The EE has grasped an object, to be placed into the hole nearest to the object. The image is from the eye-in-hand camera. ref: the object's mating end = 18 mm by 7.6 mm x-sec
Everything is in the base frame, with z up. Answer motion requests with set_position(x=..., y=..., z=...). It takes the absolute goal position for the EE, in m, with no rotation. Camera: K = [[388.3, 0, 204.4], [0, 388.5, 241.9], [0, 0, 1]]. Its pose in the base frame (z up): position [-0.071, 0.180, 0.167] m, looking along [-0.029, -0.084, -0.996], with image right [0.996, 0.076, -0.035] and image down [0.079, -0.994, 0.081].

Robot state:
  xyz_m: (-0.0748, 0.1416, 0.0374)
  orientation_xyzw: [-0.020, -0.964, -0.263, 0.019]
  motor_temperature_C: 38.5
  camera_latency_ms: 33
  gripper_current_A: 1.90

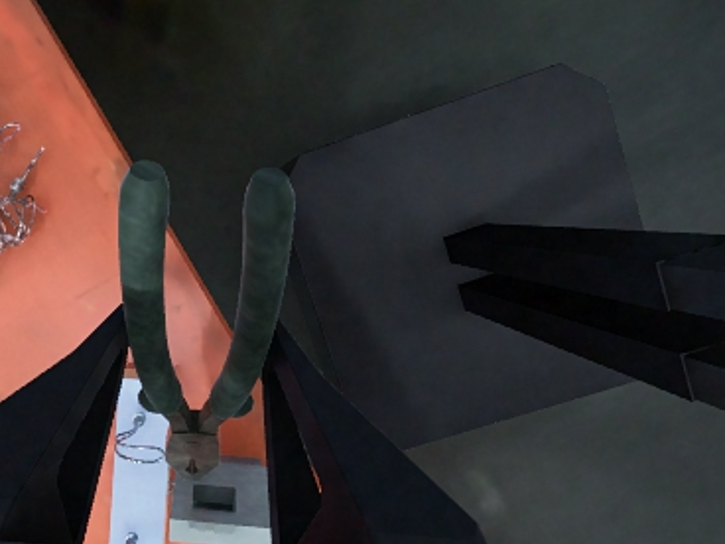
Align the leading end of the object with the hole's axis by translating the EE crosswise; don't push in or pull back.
set_position(x=-0.0623, y=0.1408, z=0.0391)
